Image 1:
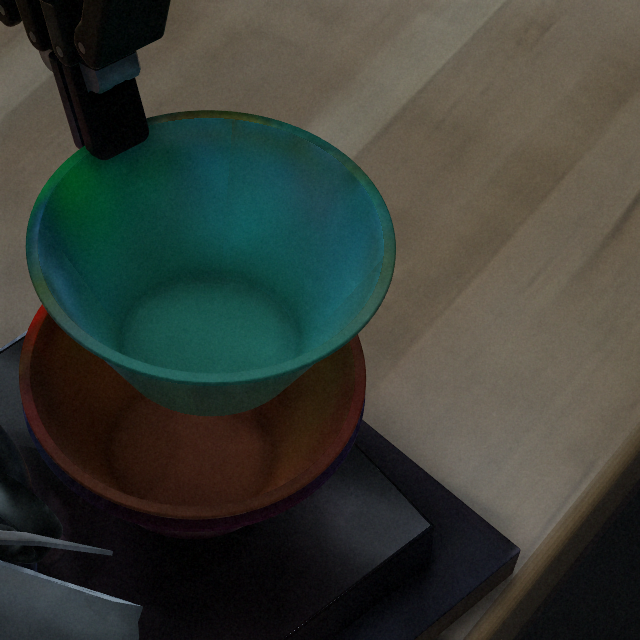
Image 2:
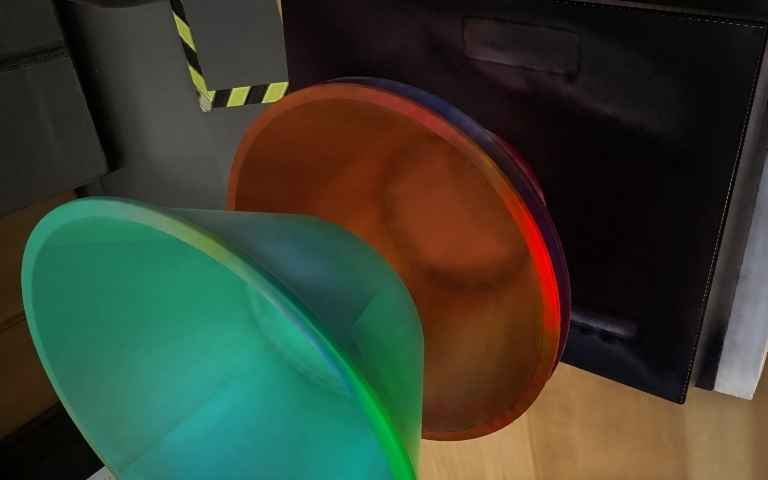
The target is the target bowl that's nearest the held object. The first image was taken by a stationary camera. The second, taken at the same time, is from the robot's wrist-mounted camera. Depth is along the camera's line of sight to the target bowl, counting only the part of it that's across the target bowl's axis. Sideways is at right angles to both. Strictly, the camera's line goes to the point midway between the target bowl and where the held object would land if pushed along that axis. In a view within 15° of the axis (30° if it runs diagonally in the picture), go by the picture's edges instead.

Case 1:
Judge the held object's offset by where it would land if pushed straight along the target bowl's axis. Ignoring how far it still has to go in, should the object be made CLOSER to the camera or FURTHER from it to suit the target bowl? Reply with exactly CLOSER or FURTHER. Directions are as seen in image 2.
CLOSER
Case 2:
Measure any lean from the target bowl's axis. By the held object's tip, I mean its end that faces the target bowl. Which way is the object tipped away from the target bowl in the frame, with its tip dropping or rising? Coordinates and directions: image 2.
rising
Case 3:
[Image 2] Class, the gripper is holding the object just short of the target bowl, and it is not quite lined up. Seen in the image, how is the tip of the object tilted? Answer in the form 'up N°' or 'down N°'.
up 3.5°
